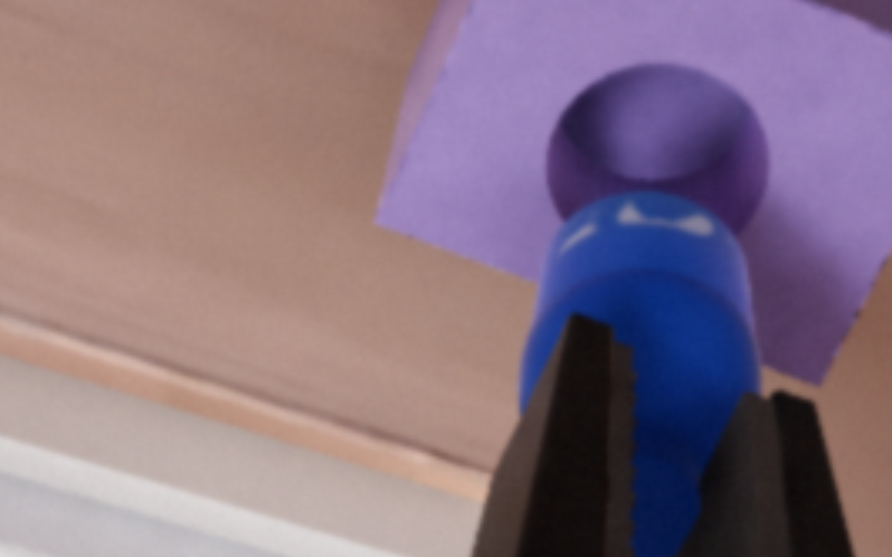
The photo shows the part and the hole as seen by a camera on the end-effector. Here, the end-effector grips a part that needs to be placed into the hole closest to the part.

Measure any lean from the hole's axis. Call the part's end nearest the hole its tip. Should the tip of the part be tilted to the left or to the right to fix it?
The tip should be tilted to the left.
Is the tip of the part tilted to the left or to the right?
The tip is tilted to the right.
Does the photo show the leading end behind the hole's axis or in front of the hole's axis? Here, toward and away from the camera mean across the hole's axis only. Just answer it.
Behind
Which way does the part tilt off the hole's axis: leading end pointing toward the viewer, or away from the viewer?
Toward
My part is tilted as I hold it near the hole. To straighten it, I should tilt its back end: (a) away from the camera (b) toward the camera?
b
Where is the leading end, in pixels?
[644, 276]
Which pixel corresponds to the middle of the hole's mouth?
[658, 166]
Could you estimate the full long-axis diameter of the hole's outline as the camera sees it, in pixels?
224 px
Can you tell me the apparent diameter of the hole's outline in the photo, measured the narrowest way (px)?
202 px
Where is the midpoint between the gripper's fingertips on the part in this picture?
[652, 462]
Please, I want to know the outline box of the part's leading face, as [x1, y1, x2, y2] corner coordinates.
[541, 187, 747, 361]
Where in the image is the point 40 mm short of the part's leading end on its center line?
[635, 510]
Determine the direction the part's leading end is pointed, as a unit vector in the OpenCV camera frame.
[-0.02, -0.42, 0.91]
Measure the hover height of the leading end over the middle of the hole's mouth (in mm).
17.6 mm
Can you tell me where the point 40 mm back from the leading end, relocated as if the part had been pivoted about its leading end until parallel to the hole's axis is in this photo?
[652, 478]
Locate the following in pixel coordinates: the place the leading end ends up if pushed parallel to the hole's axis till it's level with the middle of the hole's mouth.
[641, 207]
